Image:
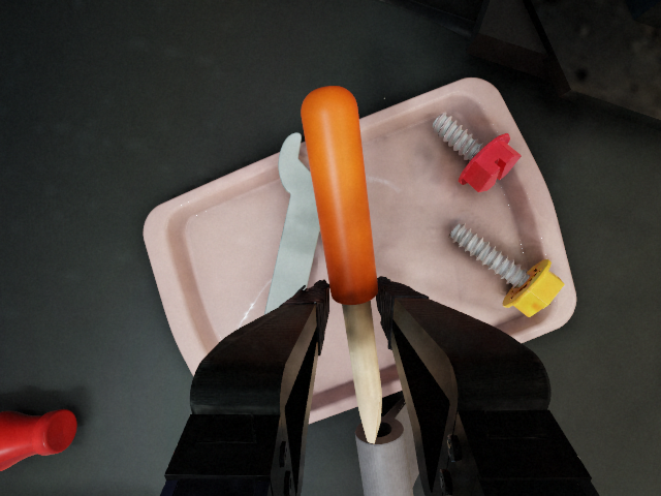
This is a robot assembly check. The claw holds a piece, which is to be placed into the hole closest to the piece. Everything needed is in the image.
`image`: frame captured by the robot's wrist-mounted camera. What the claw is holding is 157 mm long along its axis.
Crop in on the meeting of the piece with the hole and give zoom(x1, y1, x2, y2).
zoom(310, 320, 480, 490)
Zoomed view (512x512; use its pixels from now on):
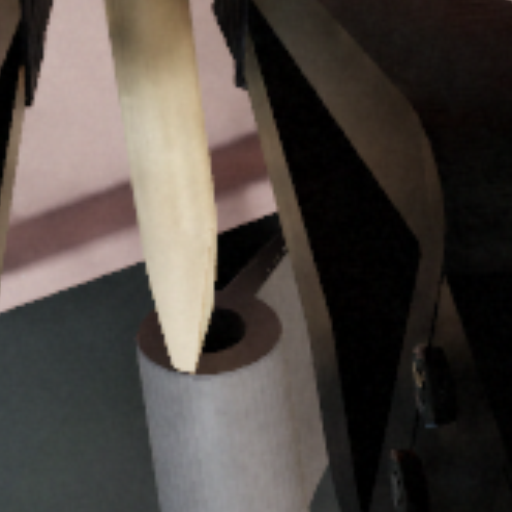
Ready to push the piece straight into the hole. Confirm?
Not yet. Tilt the piece's tail end 18° farther from the camera, pivoting on its leading end. Move the piece 0.0027 m right and 0.0084 m farther from the camera. Then slide it straight in.
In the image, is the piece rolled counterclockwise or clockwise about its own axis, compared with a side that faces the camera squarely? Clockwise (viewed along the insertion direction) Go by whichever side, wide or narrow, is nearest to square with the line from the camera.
clockwise
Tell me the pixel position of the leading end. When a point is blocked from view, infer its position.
(193, 338)
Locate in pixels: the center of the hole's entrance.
(208, 329)
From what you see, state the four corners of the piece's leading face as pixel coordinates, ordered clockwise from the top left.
(192, 304), (214, 308), (195, 375), (172, 370)
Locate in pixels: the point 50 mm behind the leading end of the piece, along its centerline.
(158, 86)
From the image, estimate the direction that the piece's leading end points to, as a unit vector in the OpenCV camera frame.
[0.15, 0.93, 0.34]
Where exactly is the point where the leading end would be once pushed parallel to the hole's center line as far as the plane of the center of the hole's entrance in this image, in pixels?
(197, 361)
